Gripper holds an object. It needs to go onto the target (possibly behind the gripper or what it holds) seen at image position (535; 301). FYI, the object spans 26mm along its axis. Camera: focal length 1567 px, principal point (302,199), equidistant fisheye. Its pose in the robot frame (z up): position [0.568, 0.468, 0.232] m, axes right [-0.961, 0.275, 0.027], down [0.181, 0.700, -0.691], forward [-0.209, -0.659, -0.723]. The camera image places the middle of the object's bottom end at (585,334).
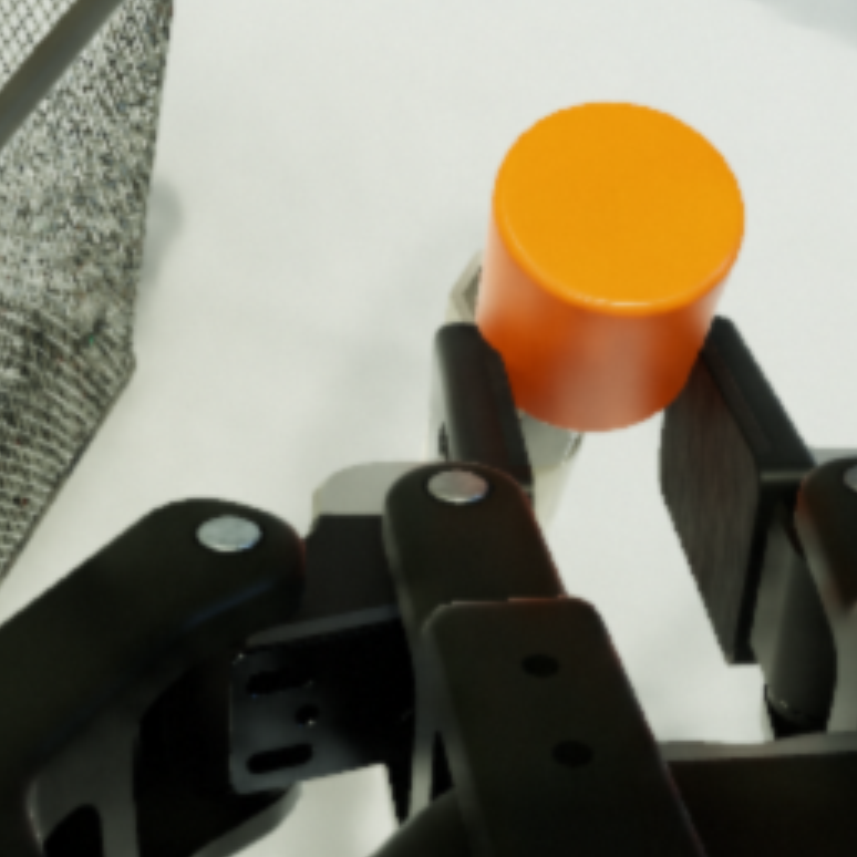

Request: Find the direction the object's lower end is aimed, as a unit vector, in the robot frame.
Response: [-0.10, -0.15, -0.98]

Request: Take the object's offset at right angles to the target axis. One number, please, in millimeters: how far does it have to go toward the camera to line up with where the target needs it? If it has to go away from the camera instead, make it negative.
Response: -6.3 mm

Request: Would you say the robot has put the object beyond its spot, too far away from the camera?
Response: No

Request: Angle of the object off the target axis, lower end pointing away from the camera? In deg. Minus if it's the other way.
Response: 10.5

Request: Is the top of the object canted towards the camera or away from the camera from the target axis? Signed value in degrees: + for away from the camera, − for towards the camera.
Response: -10.5

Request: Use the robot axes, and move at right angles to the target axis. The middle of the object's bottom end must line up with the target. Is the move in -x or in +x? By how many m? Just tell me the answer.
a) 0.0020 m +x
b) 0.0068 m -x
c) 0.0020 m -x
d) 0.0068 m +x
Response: a

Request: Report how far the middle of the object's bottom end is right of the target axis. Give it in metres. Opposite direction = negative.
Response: 0.0063

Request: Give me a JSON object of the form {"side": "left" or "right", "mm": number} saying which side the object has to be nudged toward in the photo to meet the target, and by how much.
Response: {"side": "left", "mm": 6.3}

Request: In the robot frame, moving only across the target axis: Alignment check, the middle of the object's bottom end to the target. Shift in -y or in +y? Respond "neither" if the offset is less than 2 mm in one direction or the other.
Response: -y

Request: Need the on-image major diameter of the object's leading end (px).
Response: 224 px

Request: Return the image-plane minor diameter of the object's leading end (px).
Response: 194 px

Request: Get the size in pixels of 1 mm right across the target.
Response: 8.8

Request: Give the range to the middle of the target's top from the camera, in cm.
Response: 17.8 cm

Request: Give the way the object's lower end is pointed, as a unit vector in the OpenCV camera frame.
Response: [0.02, 0.55, 0.83]

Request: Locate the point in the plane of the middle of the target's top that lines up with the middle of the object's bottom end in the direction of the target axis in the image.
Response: (580,356)
